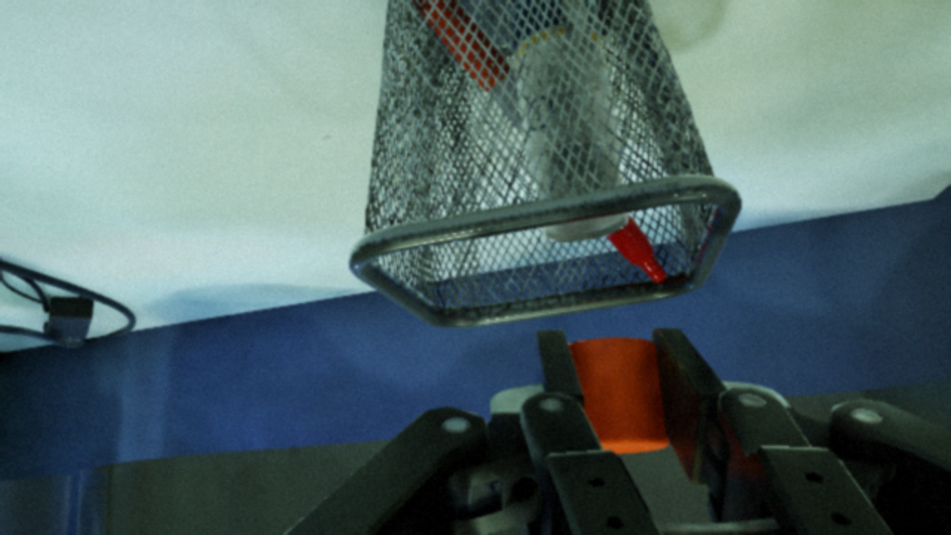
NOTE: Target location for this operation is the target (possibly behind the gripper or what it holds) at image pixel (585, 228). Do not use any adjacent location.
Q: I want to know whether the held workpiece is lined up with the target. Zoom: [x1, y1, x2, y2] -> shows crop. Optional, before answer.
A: [350, 150, 710, 510]
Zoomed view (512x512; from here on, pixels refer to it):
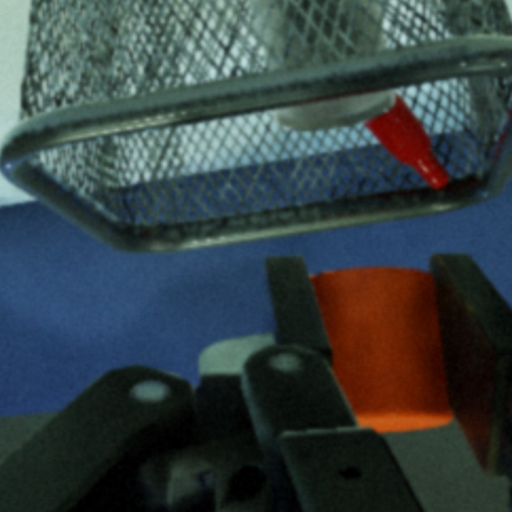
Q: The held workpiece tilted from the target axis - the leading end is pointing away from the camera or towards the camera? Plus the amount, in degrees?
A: away, 5°
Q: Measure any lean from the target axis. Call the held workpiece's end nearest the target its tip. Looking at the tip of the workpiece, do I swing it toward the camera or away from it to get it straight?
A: Toward
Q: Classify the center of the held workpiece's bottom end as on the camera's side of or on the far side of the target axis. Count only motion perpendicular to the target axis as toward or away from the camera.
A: far side
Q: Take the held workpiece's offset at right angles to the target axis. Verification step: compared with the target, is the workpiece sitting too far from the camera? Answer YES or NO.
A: YES
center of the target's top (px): (333, 111)
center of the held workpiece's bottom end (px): (361, 285)
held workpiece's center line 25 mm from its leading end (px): (375, 424)
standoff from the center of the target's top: 33 mm
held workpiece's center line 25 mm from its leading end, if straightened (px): (383, 424)
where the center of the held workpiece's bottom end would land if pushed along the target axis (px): (334, 117)
